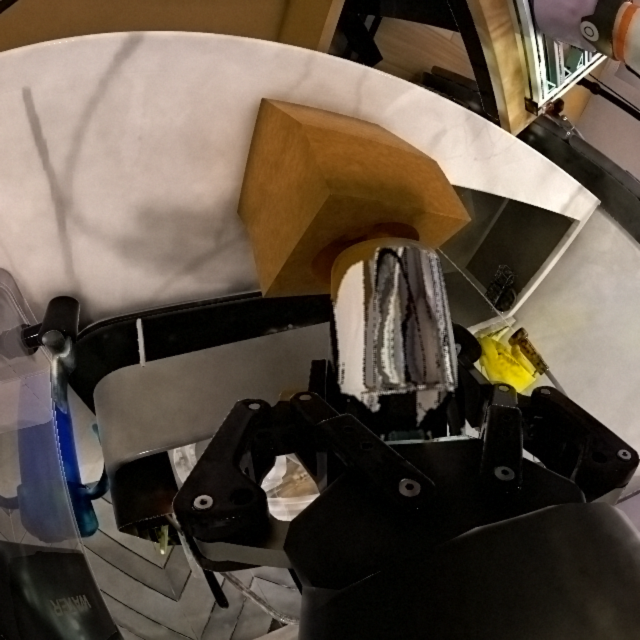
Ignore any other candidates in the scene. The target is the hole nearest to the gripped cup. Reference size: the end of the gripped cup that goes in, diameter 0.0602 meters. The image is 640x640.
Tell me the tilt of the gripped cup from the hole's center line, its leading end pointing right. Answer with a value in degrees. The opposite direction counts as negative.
+15
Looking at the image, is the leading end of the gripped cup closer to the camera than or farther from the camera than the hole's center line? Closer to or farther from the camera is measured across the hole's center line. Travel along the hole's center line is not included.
Closer
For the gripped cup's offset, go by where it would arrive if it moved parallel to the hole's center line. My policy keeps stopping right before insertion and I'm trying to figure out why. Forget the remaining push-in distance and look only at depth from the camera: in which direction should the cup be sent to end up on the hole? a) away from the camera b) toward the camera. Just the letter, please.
a
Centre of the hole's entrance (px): (365, 257)
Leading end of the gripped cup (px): (385, 260)
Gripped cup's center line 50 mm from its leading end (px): (392, 353)
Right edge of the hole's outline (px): (419, 236)
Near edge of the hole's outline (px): (353, 230)
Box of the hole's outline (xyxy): [310, 222, 419, 284]
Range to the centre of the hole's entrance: 18.1 cm
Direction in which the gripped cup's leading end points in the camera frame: [-0.01, -0.97, 0.26]
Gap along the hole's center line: 8.4 mm
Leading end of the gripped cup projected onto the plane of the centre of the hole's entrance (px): (380, 246)
